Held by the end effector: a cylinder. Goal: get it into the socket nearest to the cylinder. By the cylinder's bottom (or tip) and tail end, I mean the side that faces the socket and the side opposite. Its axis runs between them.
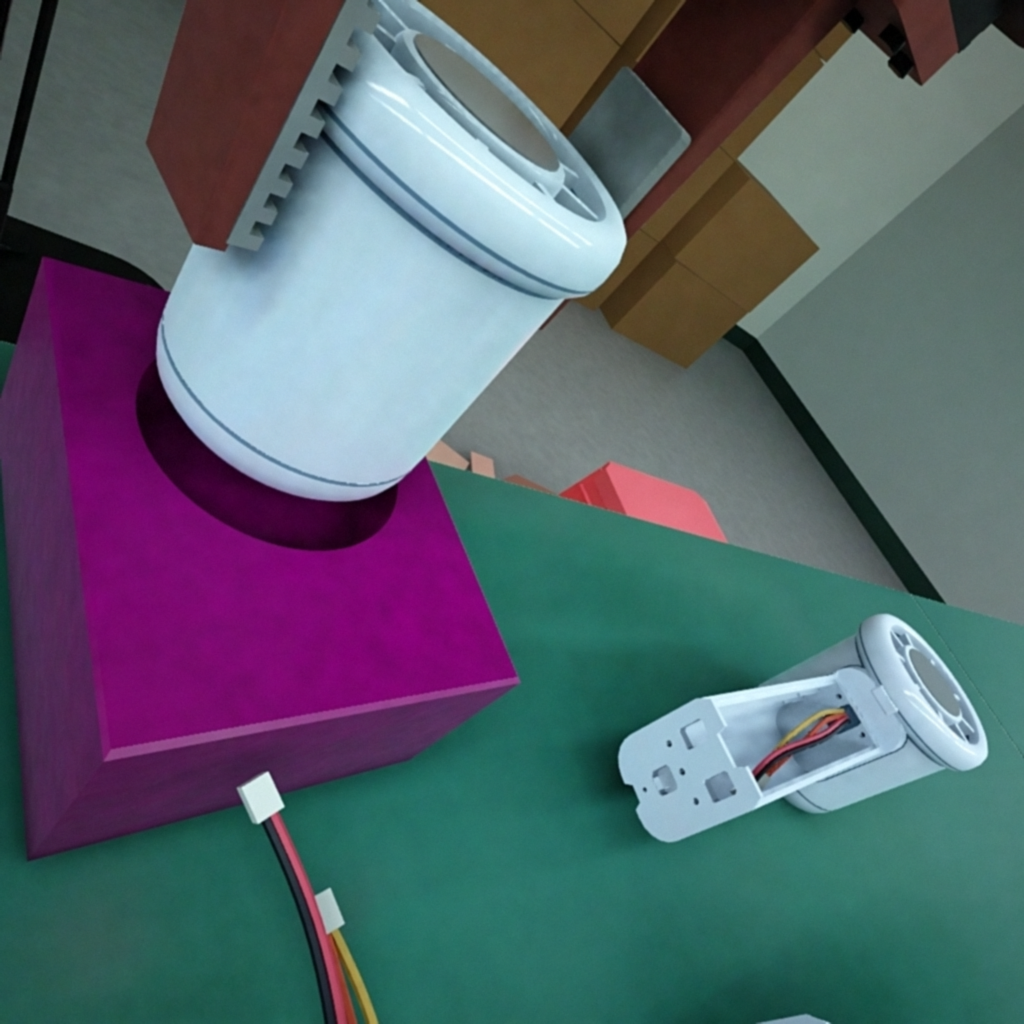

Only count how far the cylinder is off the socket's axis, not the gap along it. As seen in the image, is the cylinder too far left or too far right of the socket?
Too far left

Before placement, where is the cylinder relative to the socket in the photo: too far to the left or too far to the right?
It's too far to the left.

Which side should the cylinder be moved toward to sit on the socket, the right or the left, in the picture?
right

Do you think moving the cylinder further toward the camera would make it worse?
No
